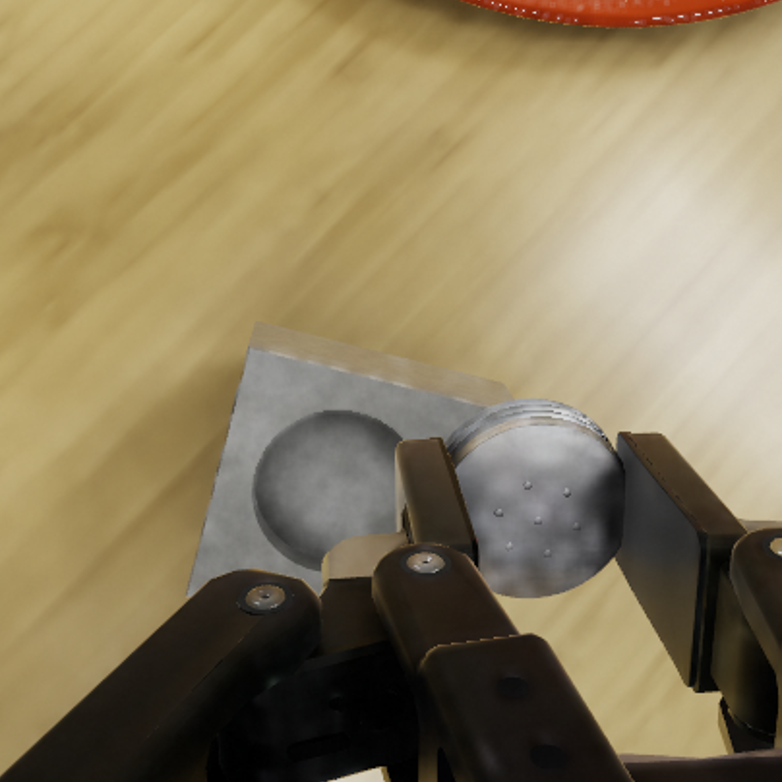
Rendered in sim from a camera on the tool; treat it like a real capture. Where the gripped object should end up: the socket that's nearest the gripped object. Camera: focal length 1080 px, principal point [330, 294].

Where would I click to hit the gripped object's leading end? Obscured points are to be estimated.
[524, 486]
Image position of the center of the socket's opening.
[337, 492]
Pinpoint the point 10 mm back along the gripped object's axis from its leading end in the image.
[537, 518]
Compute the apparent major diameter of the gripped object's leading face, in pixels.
192 px
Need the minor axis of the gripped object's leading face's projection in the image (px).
169 px
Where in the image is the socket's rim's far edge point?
[360, 570]
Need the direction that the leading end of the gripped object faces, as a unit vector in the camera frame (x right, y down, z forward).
[-0.03, -0.30, 0.95]
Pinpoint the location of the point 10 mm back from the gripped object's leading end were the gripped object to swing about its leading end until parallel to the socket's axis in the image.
[536, 509]
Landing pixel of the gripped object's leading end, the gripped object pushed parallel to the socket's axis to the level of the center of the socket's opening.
[490, 426]
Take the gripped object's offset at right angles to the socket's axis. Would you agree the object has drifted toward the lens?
Yes
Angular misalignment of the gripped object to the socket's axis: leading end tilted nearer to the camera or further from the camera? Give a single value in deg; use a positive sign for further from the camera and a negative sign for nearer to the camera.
-8
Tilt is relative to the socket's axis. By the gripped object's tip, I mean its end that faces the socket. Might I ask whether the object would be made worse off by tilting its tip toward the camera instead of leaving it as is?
Yes
